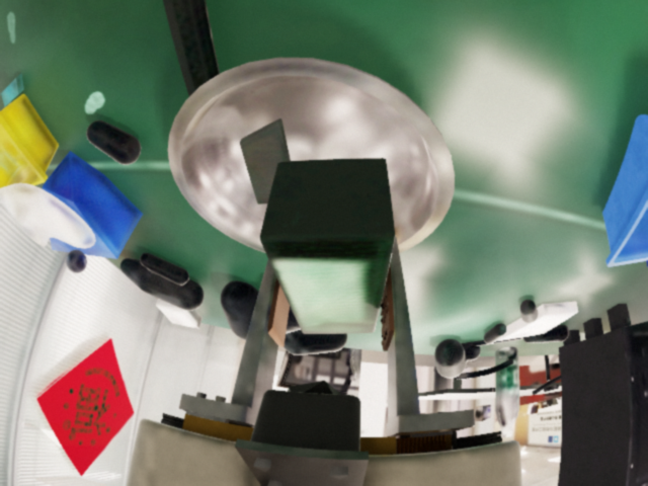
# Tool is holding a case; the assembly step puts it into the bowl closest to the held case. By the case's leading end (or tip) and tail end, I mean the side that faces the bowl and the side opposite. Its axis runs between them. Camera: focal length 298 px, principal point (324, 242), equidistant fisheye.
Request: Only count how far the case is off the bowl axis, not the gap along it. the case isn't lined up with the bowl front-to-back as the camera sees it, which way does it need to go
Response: back, away from the camera
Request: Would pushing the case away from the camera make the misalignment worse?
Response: No
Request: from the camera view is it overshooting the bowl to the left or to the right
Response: to the right
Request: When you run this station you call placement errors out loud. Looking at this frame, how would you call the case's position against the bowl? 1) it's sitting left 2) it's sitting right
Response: 2
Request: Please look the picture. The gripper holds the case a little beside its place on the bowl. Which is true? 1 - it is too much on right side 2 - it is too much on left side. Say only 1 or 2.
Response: 1
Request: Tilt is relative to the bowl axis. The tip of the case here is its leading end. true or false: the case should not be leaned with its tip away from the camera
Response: true
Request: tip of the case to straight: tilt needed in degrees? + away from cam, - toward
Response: -4°
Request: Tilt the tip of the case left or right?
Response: Right
